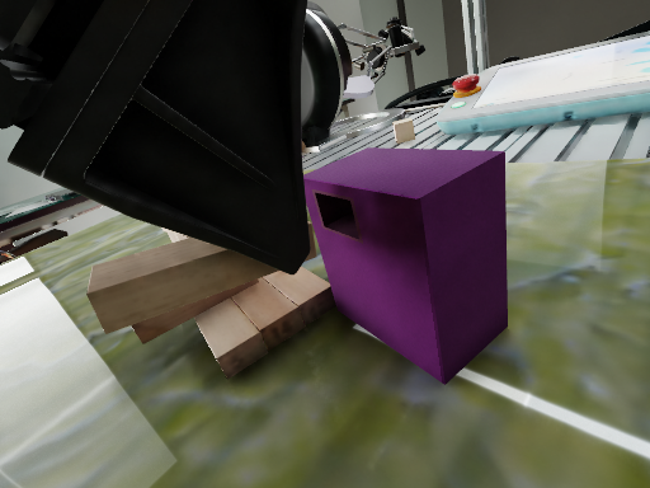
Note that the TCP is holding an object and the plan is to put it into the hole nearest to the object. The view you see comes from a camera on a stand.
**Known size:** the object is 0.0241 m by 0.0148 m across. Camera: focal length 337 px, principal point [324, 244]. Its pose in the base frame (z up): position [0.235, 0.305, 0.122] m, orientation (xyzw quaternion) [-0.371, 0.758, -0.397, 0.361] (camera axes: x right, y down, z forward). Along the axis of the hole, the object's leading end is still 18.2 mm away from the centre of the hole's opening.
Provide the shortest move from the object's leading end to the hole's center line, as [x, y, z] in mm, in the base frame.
[-0.2, 0.0, 0.0]

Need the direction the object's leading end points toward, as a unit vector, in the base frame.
[0.03, -0.99, -0.13]

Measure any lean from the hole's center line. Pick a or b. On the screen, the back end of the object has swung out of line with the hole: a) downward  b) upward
b

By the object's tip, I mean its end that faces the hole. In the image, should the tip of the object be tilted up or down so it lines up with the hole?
up

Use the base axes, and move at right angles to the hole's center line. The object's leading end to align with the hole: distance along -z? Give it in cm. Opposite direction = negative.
0.00

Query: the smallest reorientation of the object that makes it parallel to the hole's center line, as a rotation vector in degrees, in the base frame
[-7, -1, 4]

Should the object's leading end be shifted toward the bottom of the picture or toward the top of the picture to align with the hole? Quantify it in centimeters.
down, 0.01 cm

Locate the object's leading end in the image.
[301, 232]

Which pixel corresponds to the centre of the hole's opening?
[336, 214]

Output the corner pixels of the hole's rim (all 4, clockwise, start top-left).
[314, 192], [350, 200], [359, 239], [324, 226]

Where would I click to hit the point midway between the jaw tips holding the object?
[287, 247]

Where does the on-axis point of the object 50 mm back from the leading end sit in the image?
[176, 272]

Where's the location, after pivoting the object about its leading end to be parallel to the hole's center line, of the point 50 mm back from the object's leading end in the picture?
[184, 291]

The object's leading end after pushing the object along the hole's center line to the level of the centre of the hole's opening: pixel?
[335, 214]

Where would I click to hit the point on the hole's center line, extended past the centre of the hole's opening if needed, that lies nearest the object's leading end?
[301, 232]
